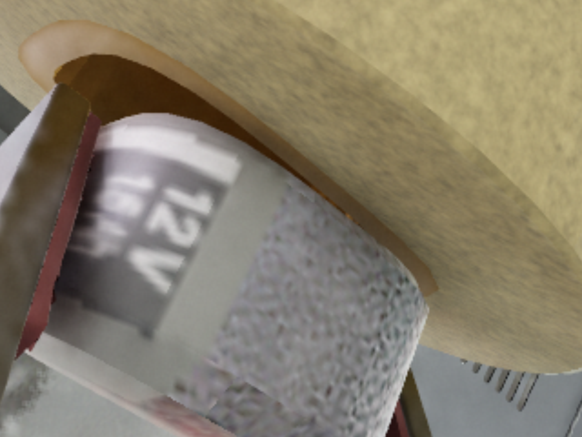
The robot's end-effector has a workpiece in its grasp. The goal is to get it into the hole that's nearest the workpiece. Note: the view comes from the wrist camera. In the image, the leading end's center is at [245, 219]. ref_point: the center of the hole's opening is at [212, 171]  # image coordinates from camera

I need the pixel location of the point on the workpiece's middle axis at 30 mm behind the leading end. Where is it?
[148, 408]

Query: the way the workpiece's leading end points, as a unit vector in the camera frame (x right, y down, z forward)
[0.43, -0.81, 0.41]

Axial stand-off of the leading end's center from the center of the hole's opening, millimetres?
4.3 mm

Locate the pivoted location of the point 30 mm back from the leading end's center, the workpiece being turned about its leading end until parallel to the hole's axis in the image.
[134, 399]

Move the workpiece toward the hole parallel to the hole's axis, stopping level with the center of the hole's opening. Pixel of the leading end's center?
[259, 195]

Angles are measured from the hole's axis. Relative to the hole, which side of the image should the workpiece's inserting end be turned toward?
Right

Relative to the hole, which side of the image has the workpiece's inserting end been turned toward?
Left

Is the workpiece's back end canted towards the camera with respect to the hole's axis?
Yes

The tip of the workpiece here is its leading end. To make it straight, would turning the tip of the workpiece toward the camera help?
Yes

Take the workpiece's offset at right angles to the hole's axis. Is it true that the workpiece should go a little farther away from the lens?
Yes
